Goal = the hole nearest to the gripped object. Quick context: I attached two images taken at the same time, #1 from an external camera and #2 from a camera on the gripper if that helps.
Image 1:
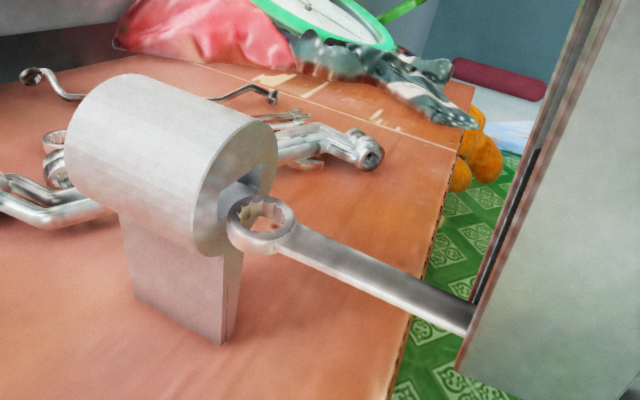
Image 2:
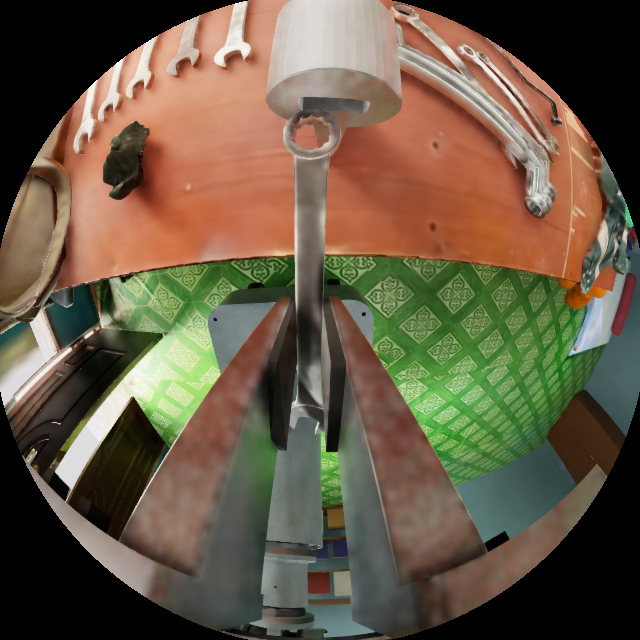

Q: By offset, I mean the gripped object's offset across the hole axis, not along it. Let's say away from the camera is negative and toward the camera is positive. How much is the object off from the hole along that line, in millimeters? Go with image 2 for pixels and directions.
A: -2.4 mm

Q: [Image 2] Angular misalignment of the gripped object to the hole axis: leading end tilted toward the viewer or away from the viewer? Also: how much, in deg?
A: Toward, 0.7 degrees

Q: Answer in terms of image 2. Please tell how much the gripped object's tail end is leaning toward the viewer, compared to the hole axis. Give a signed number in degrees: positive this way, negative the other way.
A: -0.7

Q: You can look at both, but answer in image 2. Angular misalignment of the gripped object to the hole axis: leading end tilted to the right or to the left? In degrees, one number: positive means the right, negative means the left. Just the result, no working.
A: -0.5

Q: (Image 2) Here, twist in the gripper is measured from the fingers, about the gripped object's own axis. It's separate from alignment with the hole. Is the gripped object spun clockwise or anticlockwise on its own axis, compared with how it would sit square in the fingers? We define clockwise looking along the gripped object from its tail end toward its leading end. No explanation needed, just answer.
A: Anticlockwise

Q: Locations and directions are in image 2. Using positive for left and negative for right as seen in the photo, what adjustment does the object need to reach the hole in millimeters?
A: -7.0 mm

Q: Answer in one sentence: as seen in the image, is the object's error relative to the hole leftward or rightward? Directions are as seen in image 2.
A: Its error is leftward.

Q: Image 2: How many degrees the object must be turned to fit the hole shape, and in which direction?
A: 5.5° clockwise
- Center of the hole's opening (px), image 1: (241, 191)
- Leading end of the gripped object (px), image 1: (232, 210)
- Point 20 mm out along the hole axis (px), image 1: (297, 216)
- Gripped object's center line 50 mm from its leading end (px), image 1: (389, 283)
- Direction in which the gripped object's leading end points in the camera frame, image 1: [-0.89, -0.38, 0.25]
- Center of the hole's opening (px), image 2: (333, 104)
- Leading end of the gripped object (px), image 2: (312, 111)
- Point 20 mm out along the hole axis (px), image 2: (332, 154)
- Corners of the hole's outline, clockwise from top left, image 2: (297, 97), (371, 101), (365, 114), (299, 110)
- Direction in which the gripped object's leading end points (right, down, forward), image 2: [0.02, -0.90, -0.44]
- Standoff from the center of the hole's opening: 2.1 mm
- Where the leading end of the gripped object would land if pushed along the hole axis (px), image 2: (313, 107)
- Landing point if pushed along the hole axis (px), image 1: (227, 208)

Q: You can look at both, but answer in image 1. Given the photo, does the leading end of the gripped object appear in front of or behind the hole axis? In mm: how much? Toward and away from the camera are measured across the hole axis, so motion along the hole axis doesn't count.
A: In front, 3.7 mm

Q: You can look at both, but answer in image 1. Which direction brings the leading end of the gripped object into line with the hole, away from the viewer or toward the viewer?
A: Away
